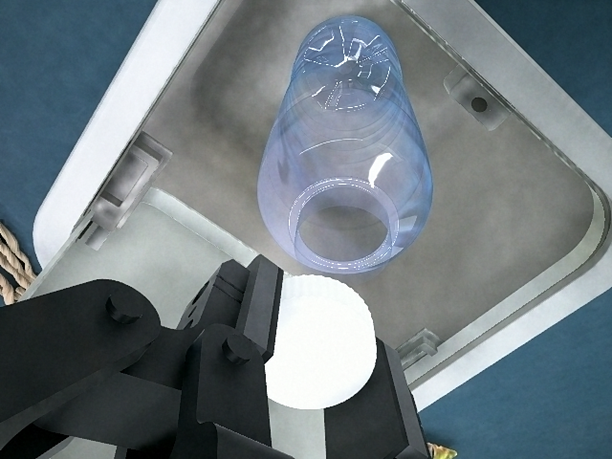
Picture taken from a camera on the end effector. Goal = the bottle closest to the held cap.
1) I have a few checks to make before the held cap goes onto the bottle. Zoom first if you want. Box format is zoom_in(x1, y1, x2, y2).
zoom_in(170, 110, 460, 400)
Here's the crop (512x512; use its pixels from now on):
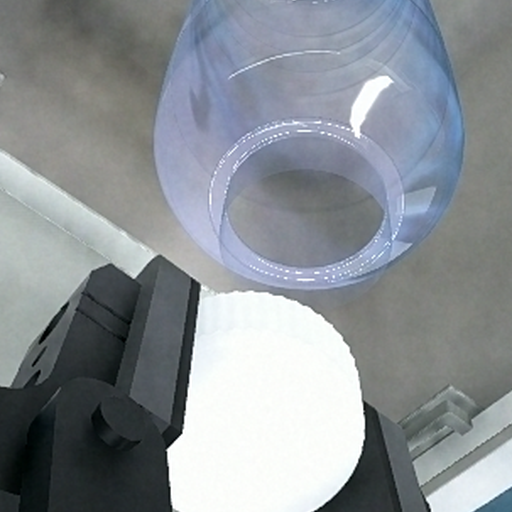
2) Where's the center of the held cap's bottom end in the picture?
(245, 390)
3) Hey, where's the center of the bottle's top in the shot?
(305, 208)
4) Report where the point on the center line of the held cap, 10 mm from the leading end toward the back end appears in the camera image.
(245, 433)
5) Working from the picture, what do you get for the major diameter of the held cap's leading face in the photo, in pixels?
225 px
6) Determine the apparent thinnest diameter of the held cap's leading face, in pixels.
191 px
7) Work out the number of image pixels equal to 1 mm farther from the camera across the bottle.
5.4
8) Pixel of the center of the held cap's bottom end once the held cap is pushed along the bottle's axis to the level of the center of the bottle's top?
(256, 277)
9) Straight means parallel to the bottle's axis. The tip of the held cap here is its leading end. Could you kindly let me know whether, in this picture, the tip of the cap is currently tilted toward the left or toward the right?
The tip is tilted toward the left.
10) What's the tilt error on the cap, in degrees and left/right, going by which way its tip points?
3° left
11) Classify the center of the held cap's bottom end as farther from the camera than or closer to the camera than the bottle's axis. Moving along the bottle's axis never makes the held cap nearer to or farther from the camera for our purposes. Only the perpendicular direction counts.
Farther
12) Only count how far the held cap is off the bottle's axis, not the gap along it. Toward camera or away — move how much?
14.2 mm toward the camera.
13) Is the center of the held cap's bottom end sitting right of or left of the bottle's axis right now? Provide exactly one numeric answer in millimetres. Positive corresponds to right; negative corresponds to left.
-7.2
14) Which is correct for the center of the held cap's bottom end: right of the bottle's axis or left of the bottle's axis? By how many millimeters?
Left, 7.2 mm
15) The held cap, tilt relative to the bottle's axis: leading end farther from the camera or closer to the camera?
Farther
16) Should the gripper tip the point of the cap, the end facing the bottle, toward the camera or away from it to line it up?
Toward the camera
